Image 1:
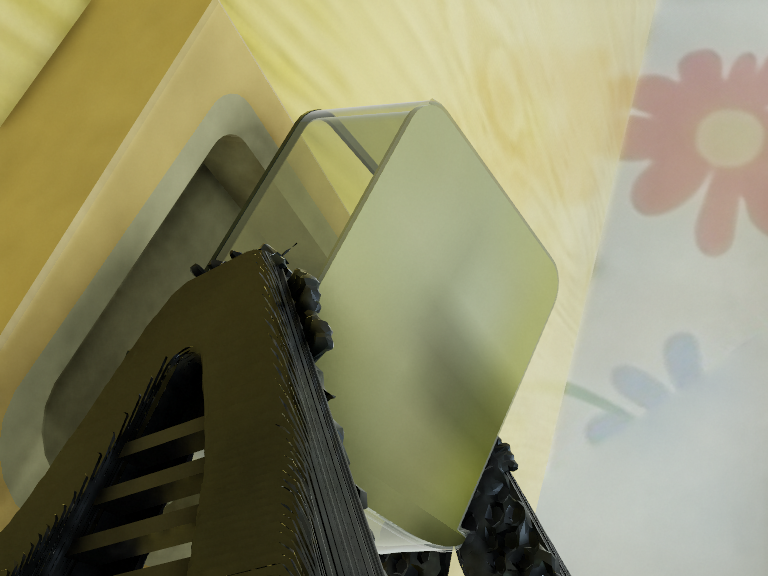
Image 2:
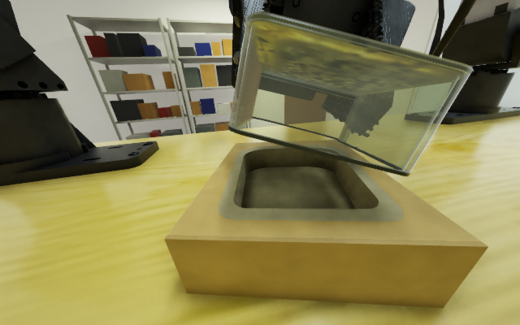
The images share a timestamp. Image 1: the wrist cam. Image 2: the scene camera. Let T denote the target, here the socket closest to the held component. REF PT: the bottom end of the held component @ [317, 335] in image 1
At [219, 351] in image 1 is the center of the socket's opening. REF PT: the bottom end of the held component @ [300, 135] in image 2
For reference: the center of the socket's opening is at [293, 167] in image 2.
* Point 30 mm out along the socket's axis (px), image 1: [372, 392]
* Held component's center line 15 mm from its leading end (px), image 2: [312, 97]
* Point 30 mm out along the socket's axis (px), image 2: [295, 102]
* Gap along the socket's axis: 18 mm
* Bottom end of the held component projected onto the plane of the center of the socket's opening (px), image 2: [298, 173]
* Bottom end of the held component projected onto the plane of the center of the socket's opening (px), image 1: [231, 314]

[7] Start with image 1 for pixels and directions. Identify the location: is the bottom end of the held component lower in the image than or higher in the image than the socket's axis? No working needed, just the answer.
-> Higher

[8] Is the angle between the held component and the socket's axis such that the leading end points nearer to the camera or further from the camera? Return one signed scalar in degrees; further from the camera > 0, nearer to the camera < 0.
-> 17

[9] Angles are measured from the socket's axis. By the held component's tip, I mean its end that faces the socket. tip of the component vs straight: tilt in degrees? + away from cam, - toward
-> +17°

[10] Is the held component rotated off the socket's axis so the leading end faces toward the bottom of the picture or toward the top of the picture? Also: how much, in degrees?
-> 0°

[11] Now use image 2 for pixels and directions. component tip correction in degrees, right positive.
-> 16

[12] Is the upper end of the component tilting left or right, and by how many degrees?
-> Right, 16 degrees
